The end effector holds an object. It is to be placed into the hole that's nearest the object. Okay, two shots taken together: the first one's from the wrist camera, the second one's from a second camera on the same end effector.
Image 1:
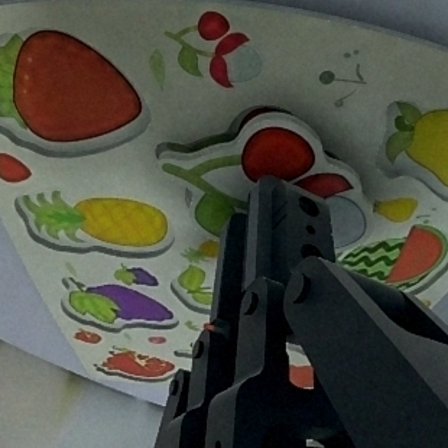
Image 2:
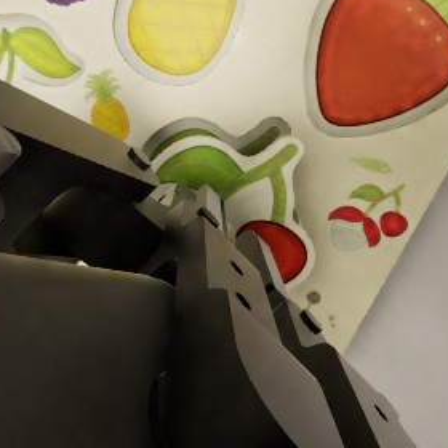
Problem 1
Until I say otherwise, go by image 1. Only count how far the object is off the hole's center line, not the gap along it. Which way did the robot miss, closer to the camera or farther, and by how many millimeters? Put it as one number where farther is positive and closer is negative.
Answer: -3.5 mm
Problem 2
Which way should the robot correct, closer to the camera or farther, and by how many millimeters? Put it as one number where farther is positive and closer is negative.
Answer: +3.5 mm
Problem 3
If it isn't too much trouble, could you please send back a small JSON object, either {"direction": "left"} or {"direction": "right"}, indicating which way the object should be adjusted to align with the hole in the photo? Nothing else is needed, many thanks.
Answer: {"direction": "left"}
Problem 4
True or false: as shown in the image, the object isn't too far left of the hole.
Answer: True
